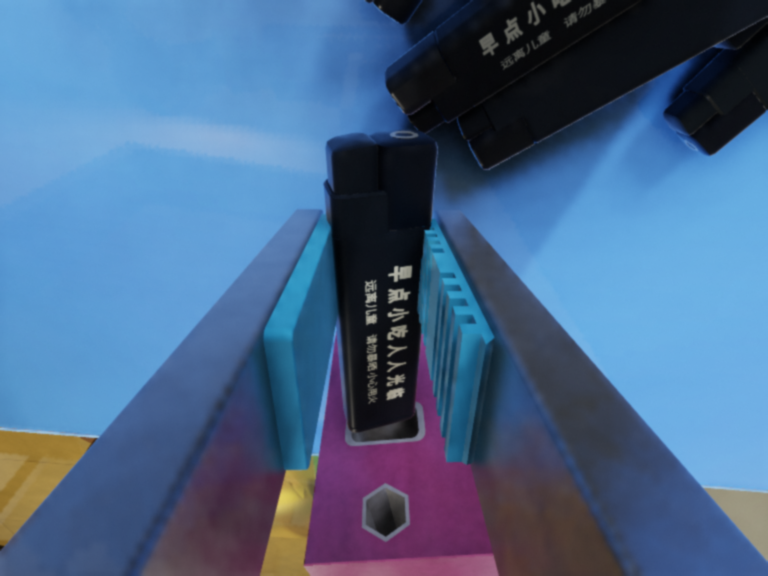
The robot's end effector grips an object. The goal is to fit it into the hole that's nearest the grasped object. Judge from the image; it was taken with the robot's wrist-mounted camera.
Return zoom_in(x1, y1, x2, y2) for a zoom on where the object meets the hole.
zoom_in(170, 176, 570, 576)
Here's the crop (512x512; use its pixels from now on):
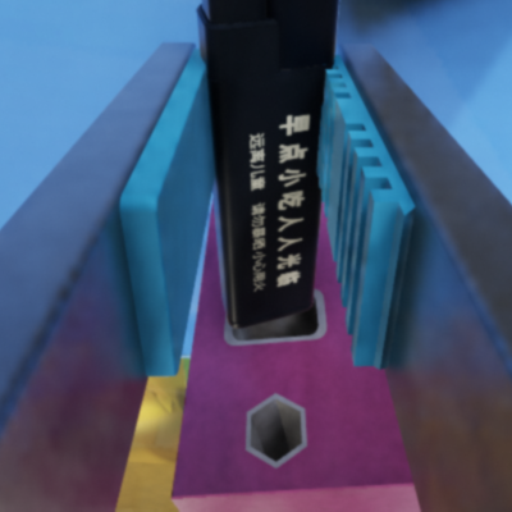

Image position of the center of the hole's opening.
(274, 315)

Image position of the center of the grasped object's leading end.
(267, 302)

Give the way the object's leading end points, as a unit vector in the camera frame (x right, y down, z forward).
[-0.01, 0.81, 0.58]

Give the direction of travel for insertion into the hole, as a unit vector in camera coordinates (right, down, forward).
[0.13, 0.79, 0.59]

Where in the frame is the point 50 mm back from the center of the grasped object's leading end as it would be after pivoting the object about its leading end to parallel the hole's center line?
(227, 128)

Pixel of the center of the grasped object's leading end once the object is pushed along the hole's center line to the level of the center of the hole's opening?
(272, 326)

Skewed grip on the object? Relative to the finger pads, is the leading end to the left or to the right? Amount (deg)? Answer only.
right, 0.3 degrees

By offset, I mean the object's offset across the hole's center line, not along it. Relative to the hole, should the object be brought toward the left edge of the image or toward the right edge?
It should be brought toward the right edge.

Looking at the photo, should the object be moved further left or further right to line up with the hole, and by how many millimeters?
Further right, 1.0 mm

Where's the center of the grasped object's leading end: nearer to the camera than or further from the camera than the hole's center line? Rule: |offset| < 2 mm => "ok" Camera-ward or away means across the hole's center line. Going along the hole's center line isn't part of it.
nearer

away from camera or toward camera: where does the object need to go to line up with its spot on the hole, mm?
away from camera, 2.6 mm

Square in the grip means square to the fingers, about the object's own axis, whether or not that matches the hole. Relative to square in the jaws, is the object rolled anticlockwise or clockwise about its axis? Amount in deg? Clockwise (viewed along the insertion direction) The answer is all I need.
anticlockwise, 16.0 degrees

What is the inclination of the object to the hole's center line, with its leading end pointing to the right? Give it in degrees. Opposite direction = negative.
-7.9

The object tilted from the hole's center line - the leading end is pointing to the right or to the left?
left

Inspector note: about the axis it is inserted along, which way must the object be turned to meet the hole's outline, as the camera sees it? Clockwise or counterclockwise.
clockwise

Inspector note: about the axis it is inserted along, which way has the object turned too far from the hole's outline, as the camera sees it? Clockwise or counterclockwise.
counterclockwise

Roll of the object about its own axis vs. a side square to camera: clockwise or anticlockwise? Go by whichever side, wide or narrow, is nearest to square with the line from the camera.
anticlockwise

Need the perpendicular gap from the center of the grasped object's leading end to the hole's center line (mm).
2.8 mm
